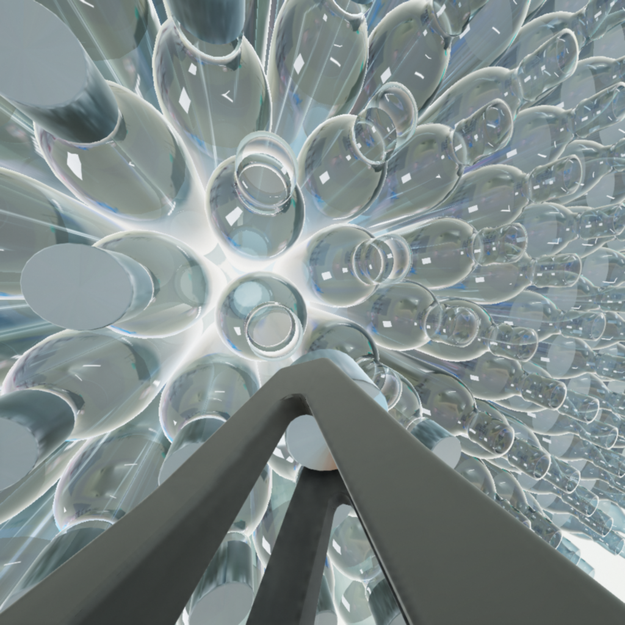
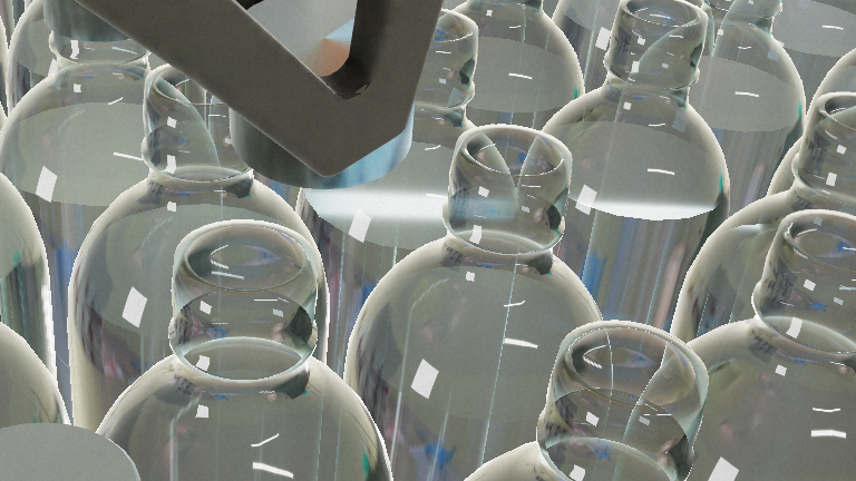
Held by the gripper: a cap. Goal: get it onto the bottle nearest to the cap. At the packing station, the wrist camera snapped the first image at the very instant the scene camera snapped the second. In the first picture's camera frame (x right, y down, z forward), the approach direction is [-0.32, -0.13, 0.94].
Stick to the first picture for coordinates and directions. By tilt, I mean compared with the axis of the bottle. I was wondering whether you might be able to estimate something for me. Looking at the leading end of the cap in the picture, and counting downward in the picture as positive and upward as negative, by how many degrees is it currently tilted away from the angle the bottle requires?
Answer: -8.5°
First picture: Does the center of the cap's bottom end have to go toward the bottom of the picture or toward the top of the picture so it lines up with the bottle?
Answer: Up
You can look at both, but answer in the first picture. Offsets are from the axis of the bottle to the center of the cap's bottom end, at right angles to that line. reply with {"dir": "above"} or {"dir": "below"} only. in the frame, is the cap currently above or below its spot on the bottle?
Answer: {"dir": "below"}
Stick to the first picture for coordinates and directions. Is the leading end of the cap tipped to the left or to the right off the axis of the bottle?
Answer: Right
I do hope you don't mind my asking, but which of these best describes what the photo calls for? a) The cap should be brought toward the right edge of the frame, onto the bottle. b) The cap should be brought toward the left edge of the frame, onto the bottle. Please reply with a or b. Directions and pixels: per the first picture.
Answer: b
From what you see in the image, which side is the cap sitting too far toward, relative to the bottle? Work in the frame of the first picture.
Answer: The right
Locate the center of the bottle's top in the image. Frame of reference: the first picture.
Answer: [276, 335]
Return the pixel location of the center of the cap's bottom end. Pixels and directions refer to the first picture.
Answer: [321, 388]
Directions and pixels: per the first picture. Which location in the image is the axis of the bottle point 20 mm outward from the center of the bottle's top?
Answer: [285, 348]
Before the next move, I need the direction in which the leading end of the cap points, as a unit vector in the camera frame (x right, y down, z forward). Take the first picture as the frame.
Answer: [-0.25, -0.28, 0.93]
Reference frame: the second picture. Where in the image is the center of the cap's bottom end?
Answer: [321, 131]
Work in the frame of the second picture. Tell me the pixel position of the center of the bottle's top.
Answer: [245, 256]
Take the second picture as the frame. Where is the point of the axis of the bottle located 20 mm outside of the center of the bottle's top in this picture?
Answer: [248, 155]
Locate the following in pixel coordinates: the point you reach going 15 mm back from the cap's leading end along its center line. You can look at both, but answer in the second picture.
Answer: [323, 49]
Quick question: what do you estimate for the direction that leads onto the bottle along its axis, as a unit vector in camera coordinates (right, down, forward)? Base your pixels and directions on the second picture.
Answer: [-0.10, 0.84, 0.54]
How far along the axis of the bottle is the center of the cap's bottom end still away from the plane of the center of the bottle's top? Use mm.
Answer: 30.3 mm
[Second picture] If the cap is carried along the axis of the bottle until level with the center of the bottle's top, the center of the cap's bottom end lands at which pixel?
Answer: [311, 291]
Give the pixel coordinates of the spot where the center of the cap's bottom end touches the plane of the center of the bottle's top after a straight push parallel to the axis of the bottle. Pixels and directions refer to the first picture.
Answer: [297, 357]
